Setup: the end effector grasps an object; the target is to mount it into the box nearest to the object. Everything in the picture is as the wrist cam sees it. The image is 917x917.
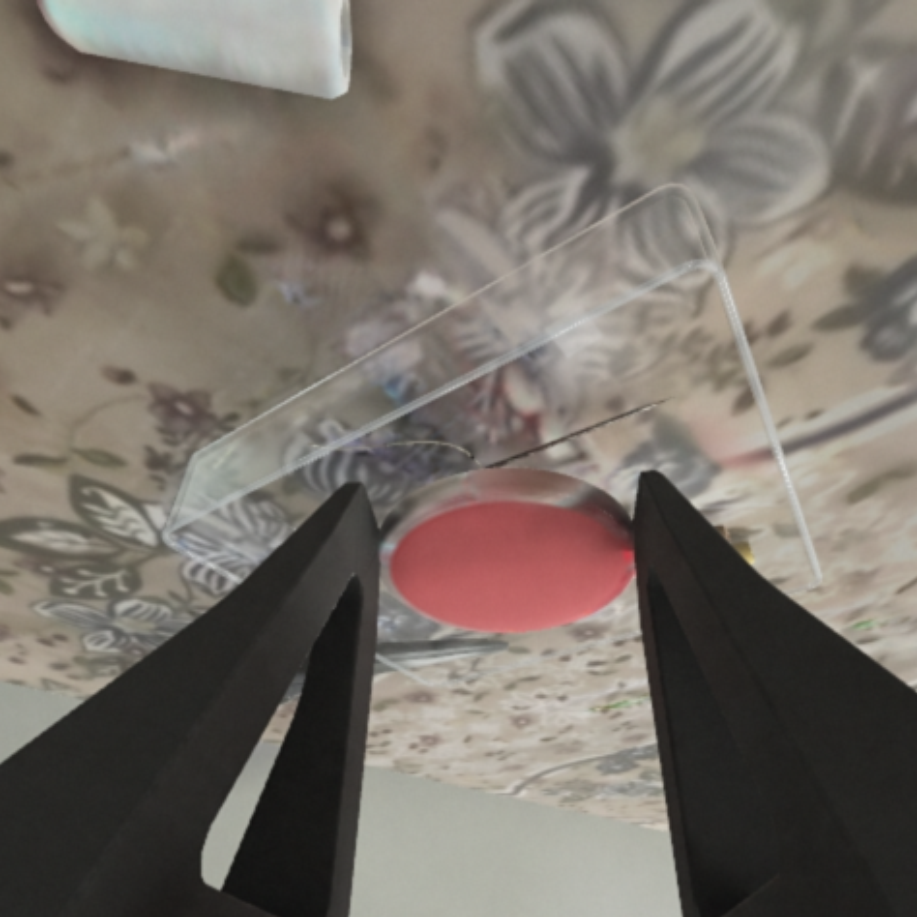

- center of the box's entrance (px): (514, 562)
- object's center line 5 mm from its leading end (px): (508, 573)
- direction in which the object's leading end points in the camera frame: [-0.03, -0.83, 0.56]
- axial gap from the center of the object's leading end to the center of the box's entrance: 2 mm
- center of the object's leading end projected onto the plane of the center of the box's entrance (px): (507, 541)
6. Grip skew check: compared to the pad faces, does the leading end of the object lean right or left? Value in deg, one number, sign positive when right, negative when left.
-1.0
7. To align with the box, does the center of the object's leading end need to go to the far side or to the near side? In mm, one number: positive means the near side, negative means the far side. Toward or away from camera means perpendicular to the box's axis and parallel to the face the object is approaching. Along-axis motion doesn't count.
-7
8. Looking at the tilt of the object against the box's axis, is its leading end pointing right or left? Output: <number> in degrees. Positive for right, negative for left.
-0.6
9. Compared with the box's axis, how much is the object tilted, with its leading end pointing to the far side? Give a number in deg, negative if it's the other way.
-0.5
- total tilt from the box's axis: 0.8°
